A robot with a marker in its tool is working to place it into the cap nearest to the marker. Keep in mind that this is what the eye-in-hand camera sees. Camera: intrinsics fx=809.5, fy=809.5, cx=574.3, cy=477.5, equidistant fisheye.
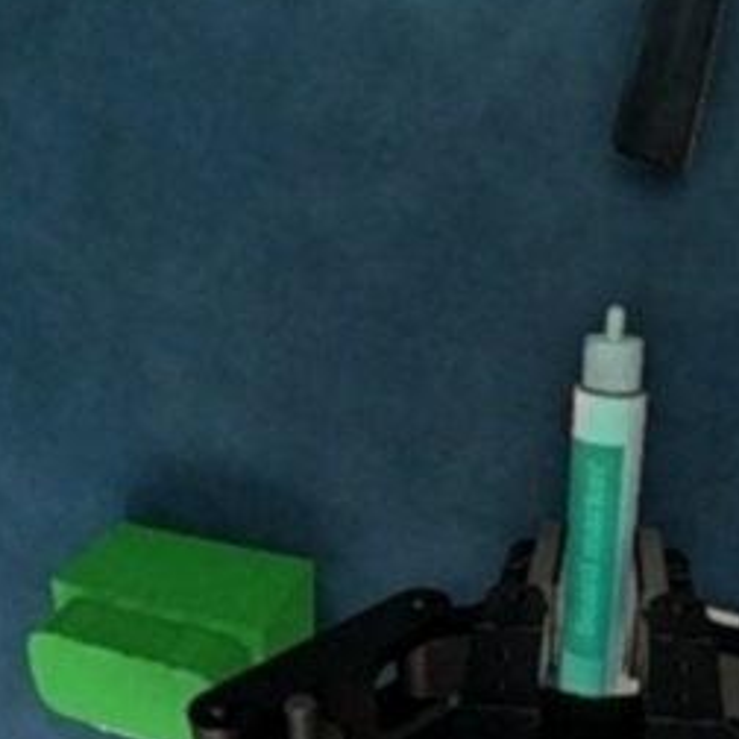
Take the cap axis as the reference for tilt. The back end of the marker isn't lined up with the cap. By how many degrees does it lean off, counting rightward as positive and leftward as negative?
+10°
